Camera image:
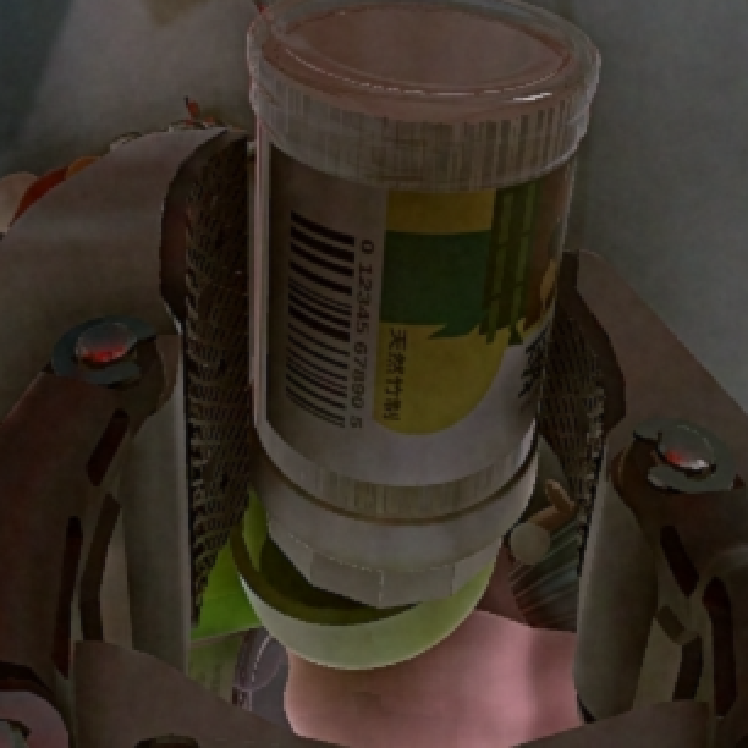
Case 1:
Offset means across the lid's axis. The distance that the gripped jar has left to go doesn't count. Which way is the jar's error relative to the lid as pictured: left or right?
Right
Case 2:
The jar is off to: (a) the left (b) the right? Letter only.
b
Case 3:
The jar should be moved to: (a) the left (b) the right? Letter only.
a
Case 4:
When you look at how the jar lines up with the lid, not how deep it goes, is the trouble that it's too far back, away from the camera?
No
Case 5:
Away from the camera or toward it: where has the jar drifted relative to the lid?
Toward it
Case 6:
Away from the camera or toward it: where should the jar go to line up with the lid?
Away from it
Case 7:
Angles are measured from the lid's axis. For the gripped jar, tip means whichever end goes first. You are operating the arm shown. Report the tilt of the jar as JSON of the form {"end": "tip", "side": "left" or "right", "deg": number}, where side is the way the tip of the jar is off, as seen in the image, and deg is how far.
{"end": "tip", "side": "left", "deg": 13}
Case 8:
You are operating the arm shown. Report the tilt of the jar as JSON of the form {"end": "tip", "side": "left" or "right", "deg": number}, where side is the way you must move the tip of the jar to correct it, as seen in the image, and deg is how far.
{"end": "tip", "side": "right", "deg": 13}
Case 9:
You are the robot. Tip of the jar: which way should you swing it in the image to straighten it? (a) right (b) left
a
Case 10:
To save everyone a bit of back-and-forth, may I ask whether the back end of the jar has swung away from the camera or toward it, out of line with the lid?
Toward
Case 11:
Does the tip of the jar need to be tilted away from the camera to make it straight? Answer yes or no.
no
